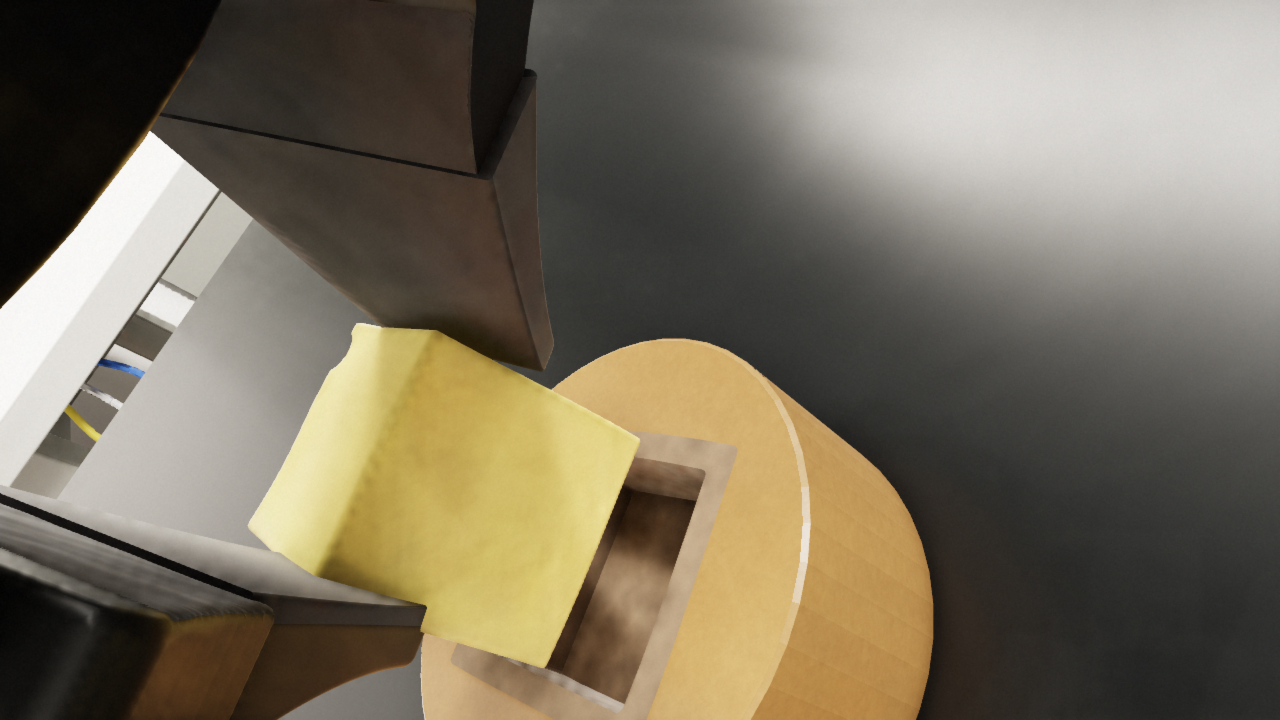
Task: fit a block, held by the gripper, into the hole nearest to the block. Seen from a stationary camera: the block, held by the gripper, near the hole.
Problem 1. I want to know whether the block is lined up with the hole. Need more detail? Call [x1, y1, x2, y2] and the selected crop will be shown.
[210, 110, 820, 720]
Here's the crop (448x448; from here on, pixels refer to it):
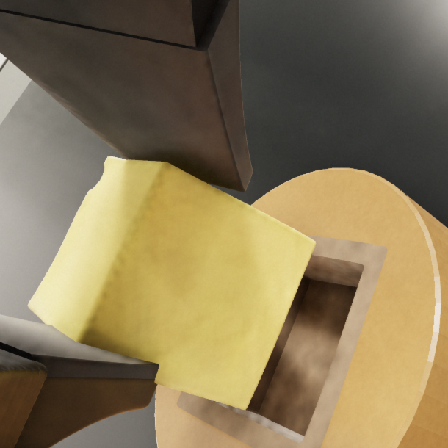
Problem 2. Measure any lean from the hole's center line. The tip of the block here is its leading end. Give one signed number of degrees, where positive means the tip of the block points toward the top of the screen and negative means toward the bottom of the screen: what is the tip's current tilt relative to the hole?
2.1
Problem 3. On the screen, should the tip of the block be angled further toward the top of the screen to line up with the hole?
No
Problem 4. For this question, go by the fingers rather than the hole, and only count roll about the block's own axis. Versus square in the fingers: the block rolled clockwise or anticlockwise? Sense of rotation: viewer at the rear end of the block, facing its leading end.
Clockwise
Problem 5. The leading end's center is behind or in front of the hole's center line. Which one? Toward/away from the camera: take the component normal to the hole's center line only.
Behind
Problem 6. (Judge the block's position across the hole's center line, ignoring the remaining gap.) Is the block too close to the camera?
No.
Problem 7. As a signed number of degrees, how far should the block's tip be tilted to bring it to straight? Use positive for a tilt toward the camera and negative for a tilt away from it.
-6.1°
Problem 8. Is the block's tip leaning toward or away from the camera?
It's leaning toward the camera.
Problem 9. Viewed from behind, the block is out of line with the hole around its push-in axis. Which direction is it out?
Clockwise
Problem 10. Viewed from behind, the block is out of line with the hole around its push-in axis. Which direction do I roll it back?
Counterclockwise
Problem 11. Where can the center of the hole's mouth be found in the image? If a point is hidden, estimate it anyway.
[275, 331]
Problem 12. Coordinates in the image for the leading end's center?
[241, 305]
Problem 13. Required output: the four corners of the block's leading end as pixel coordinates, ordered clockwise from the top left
[235, 222], [320, 240], [248, 413], [173, 360]
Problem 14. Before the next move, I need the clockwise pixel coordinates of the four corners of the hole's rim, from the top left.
[254, 246], [367, 263], [302, 445], [194, 392]
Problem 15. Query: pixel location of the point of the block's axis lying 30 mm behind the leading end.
[111, 249]
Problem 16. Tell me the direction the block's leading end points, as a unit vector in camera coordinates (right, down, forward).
[0.72, 0.44, 0.53]
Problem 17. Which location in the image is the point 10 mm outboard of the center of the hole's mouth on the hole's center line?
[242, 316]
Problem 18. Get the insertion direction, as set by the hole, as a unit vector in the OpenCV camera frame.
[0.65, 0.46, 0.61]
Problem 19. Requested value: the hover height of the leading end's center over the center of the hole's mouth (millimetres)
10.6 mm
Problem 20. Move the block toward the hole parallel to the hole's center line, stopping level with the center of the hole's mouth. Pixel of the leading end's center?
[275, 322]
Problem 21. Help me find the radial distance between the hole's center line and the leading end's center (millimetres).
2.2 mm
